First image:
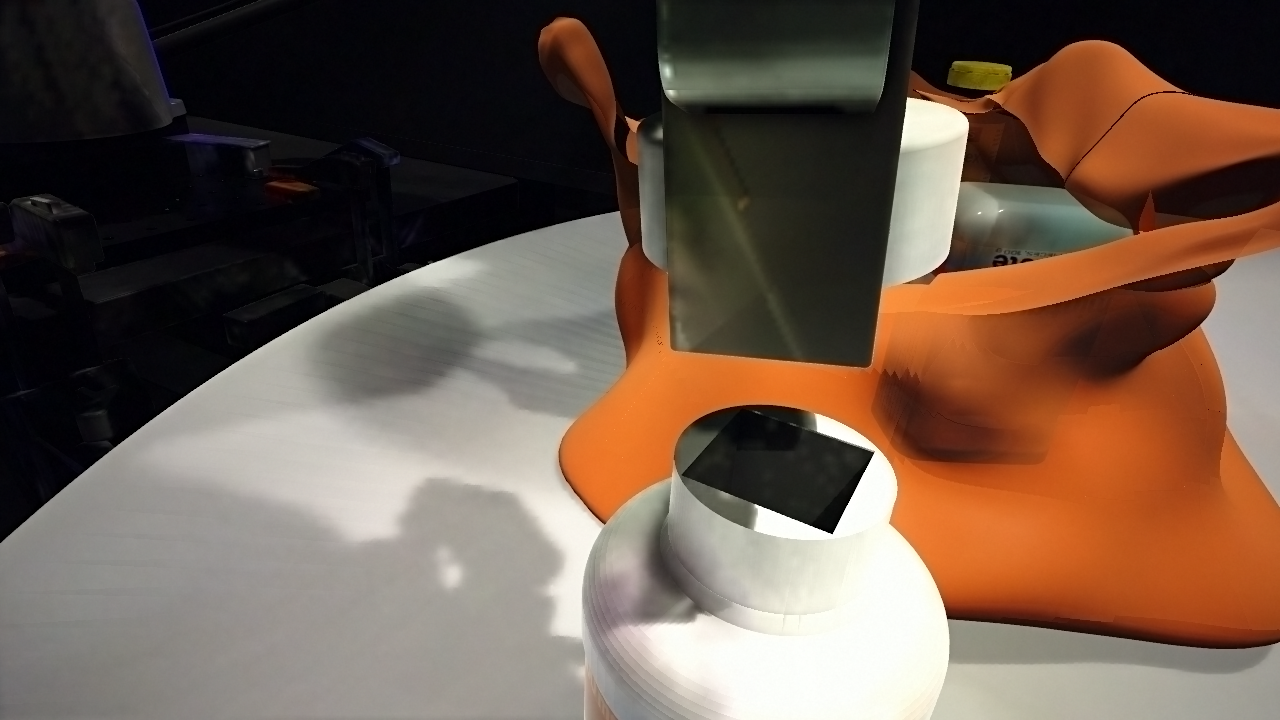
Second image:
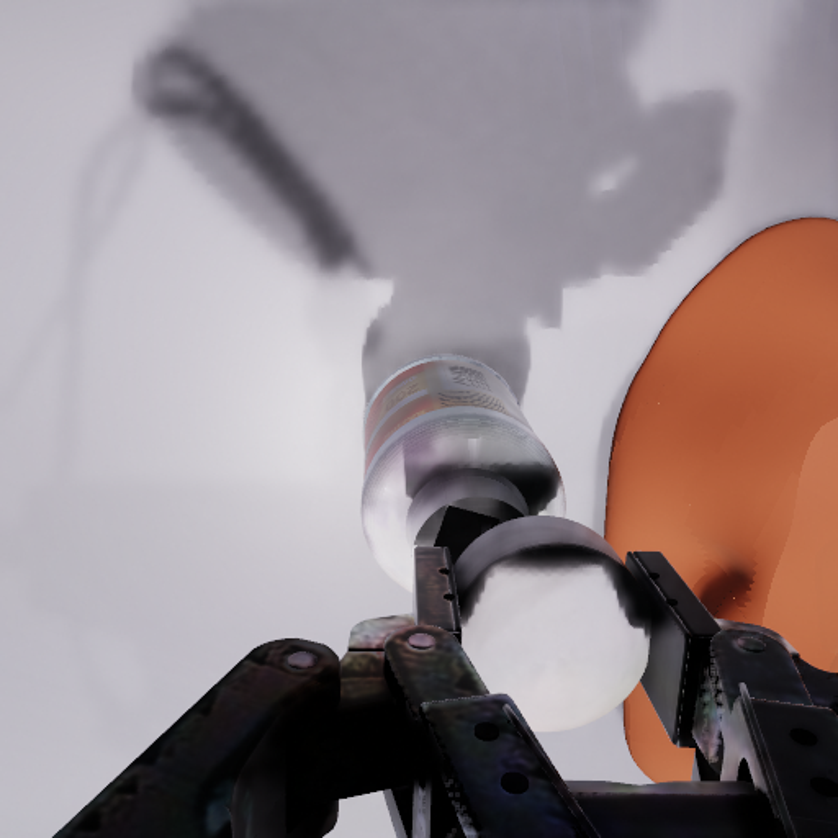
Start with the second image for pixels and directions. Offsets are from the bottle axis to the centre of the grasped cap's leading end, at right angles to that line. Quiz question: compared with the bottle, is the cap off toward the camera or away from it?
Toward it
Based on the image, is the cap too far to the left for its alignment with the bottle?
No
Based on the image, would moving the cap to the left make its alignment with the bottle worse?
No
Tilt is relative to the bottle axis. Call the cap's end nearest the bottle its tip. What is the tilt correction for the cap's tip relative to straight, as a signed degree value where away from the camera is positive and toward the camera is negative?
-6°
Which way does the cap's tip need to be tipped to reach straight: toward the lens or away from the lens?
Toward the lens, by 6°.
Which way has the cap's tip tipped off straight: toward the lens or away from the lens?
Away from the lens, by 6°.
